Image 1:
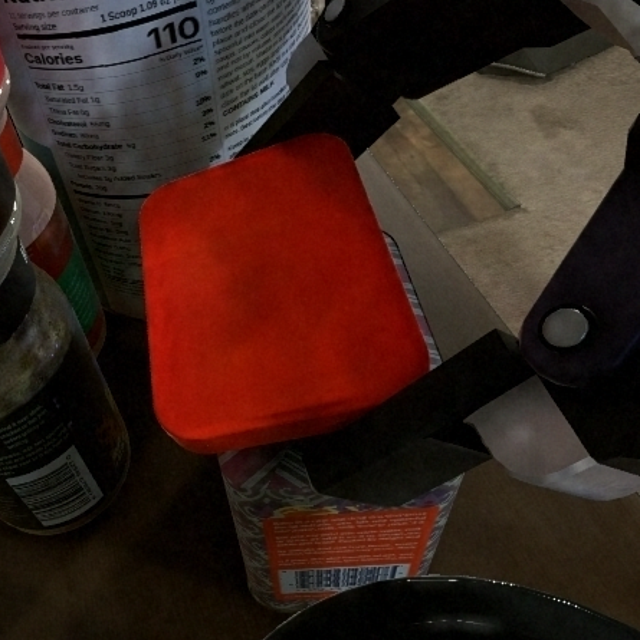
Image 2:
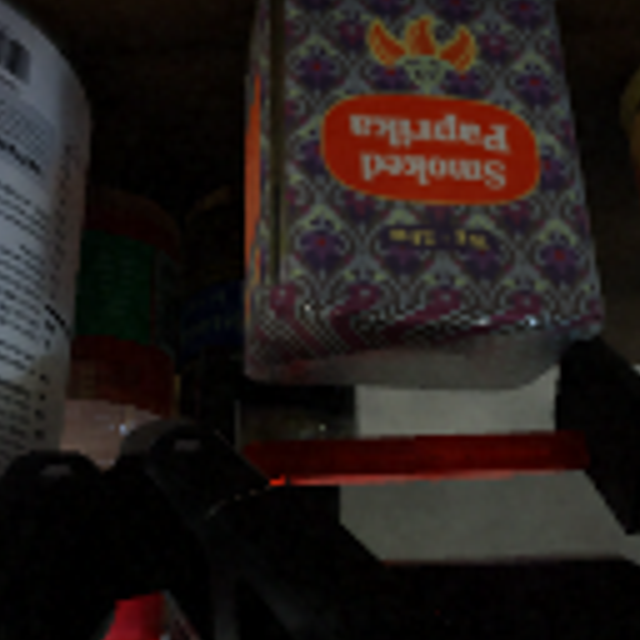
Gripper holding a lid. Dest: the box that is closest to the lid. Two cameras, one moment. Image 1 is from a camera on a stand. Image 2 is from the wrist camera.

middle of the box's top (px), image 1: (314, 342)
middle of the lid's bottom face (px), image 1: (264, 290)
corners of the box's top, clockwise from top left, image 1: (193, 255), (383, 220), (491, 469), (226, 497)
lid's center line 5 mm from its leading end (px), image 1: (258, 275)
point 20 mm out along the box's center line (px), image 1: (313, 277)
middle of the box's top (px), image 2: (410, 351)
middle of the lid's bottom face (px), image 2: (395, 444)
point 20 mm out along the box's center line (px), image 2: (417, 450)
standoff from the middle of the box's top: 17 mm
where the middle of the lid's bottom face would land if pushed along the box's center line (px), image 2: (390, 366)
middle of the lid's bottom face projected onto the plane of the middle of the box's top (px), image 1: (269, 341)

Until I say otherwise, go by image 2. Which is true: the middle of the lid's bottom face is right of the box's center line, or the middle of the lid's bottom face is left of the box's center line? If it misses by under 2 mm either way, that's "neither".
left

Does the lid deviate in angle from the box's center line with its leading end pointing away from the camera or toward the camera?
toward

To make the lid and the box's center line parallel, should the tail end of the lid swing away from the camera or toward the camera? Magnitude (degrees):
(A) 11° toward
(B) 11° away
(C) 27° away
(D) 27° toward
A

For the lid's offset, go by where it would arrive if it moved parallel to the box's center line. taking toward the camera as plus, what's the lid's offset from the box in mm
-8 mm
